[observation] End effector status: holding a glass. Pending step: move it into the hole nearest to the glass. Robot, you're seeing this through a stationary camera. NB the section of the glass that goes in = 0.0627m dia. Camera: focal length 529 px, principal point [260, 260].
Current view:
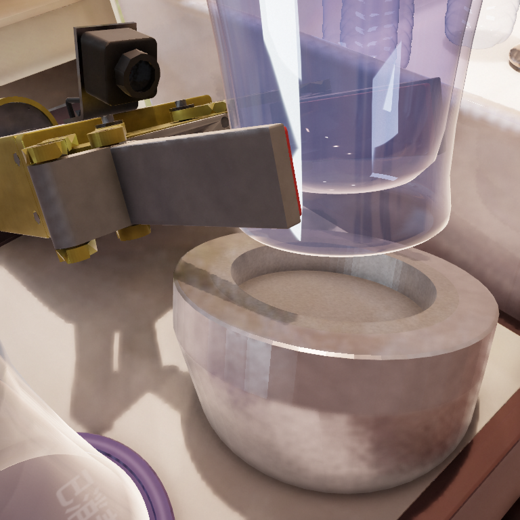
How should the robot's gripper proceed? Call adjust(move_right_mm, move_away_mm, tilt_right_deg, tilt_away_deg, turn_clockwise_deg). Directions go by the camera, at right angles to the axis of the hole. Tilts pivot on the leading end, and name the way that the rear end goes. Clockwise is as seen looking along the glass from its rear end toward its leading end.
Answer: adjust(0.0, 0.9, 6, 6, 0)
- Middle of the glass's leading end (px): [339, 215]
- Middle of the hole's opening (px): [331, 275]
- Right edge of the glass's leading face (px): [447, 216]
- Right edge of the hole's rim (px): [436, 288]
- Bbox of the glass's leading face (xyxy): [237, 184, 448, 260]
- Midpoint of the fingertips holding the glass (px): [385, 141]
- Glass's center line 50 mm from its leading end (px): [340, 35]
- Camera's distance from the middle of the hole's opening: 16.8 cm
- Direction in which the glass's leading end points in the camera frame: [0.06, 0.90, 0.43]
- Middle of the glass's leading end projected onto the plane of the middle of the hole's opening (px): [331, 276]
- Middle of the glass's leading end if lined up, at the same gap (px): [339, 215]
